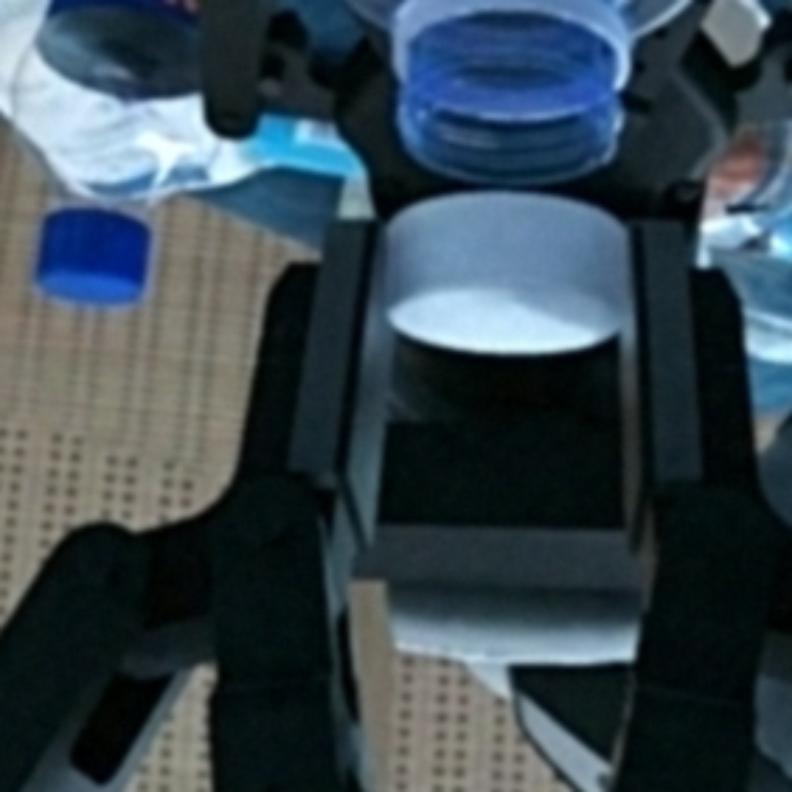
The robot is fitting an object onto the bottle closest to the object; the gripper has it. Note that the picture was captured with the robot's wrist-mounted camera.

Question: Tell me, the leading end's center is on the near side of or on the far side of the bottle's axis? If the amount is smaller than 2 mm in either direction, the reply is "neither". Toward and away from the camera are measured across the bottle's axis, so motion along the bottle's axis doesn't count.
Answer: far side
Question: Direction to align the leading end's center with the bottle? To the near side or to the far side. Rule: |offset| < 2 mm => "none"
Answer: near side
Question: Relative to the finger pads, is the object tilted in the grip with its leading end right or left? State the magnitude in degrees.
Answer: right, 0.5 degrees
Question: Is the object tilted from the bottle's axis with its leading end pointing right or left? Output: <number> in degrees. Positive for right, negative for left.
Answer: +0.1
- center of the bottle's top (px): (509, 143)
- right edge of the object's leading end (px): (628, 240)
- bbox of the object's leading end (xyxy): [387, 191, 628, 273]
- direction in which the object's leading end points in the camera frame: [0.05, -0.97, 0.24]
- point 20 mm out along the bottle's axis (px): (504, 289)
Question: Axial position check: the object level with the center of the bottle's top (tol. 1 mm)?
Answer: no
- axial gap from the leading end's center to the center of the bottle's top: 10.6 mm
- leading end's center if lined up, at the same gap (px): (506, 219)
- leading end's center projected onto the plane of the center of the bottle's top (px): (510, 162)
